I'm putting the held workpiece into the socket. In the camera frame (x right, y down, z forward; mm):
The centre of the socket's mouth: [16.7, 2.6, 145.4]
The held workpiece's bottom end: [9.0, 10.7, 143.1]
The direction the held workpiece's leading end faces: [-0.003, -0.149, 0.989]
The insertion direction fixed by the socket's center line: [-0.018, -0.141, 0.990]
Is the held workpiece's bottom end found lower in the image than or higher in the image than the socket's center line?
Lower

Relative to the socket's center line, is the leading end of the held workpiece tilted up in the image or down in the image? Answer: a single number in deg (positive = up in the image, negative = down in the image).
0.4

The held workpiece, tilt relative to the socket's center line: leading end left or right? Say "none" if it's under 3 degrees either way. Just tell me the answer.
none

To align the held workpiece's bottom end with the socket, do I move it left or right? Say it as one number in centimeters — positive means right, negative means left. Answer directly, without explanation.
0.78
